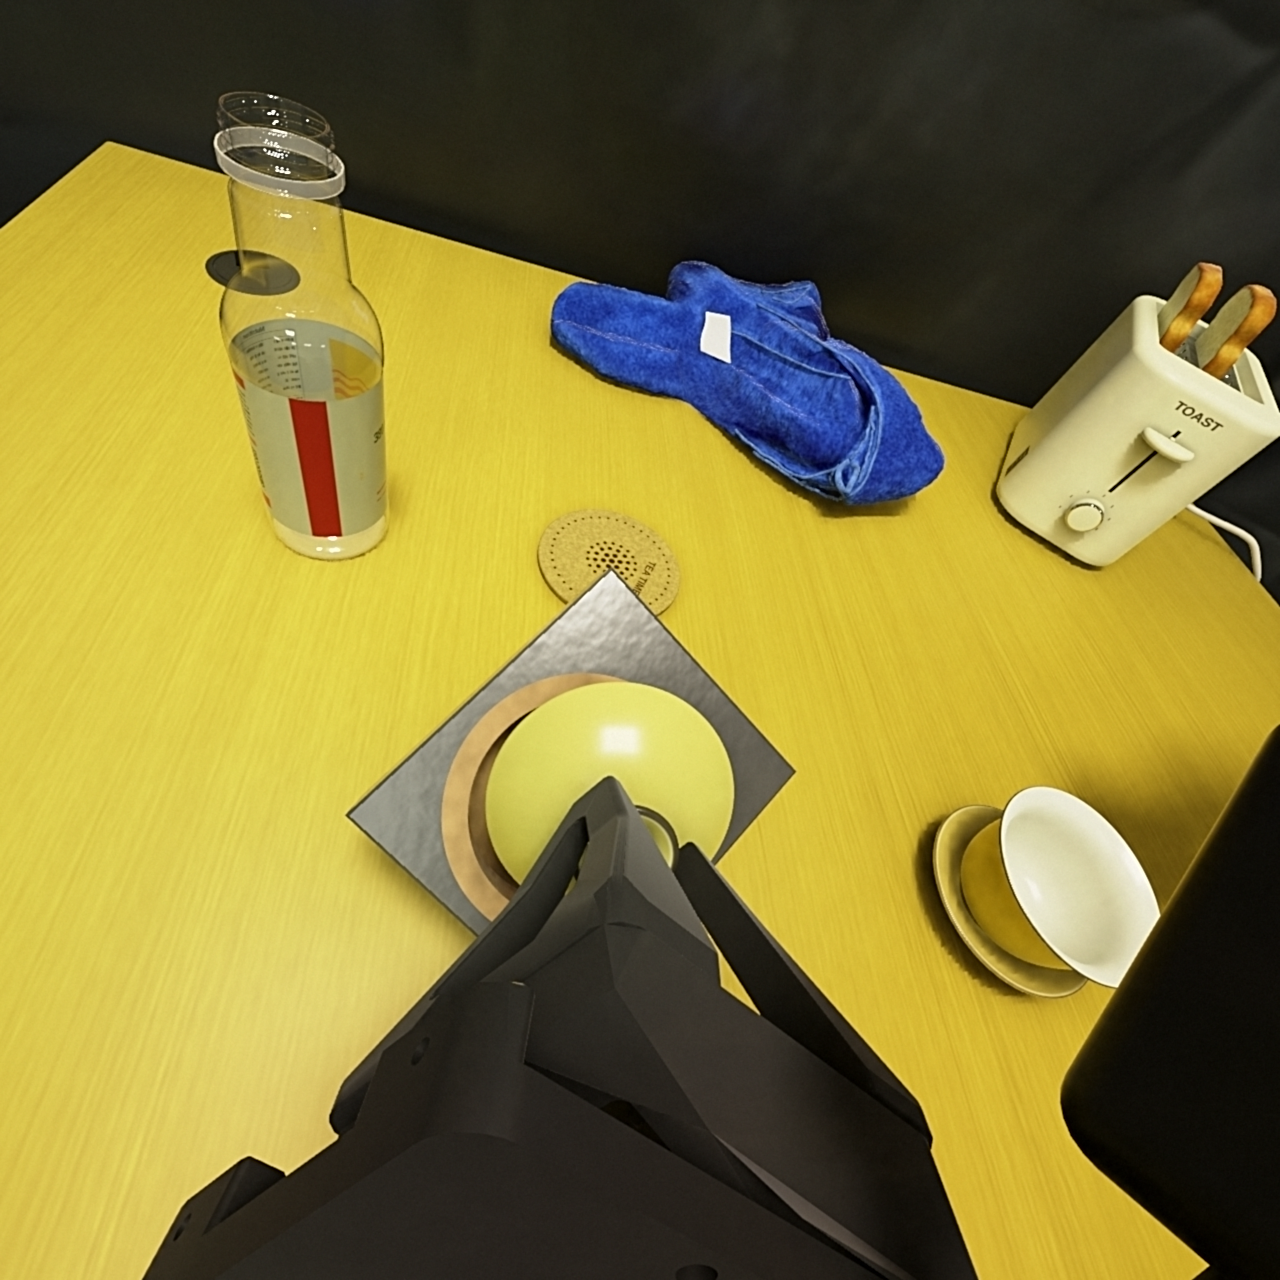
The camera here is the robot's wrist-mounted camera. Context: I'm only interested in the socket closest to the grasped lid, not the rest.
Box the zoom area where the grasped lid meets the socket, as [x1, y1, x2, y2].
[310, 580, 730, 1000]
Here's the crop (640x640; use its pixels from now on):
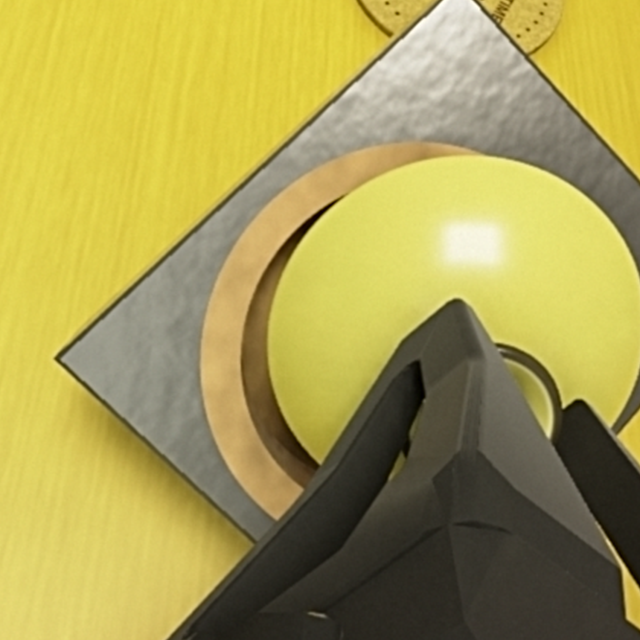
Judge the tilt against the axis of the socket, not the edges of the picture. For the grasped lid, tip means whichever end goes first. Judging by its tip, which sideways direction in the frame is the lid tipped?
Right
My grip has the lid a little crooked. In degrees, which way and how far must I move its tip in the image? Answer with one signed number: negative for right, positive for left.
7.0°
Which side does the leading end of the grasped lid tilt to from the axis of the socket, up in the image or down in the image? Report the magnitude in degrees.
Up, 13.7 degrees
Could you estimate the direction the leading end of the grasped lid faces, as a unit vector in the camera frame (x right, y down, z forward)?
[-0.15, -0.19, 0.97]
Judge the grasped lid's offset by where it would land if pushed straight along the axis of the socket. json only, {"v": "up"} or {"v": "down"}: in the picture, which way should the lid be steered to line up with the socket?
{"v": "down"}
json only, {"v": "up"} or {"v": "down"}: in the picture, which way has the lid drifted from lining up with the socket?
{"v": "up"}
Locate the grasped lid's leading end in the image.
(461, 336)
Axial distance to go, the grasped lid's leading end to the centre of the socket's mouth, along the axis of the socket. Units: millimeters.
29.7 mm
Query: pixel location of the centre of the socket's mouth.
(414, 346)
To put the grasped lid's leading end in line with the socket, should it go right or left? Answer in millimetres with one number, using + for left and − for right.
4.0
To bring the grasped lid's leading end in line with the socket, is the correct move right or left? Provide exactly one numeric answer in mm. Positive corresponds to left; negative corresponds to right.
4.0
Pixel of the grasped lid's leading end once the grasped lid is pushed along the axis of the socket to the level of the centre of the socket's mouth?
(432, 310)
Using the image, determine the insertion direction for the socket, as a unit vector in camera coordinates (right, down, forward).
[-0.27, 0.05, 0.96]
